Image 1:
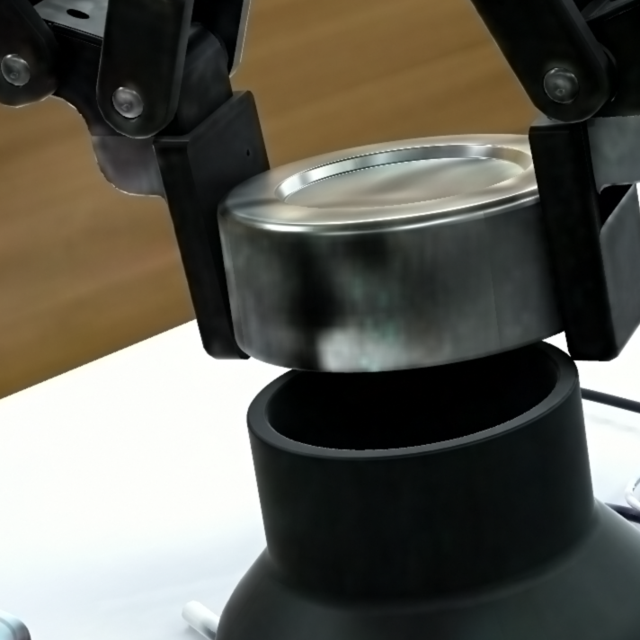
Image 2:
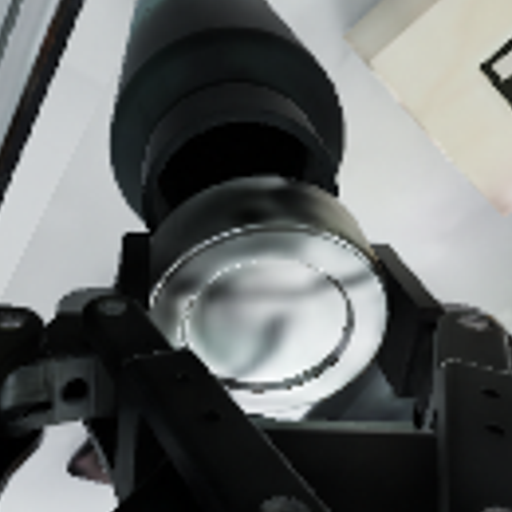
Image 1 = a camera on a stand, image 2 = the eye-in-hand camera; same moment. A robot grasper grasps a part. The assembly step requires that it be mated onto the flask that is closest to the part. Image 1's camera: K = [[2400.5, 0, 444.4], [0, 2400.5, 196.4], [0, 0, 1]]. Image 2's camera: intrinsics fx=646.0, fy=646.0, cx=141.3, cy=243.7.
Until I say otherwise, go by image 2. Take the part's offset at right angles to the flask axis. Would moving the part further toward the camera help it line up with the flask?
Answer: Yes
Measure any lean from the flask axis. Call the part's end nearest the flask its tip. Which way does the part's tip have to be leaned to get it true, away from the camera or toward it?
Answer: Away
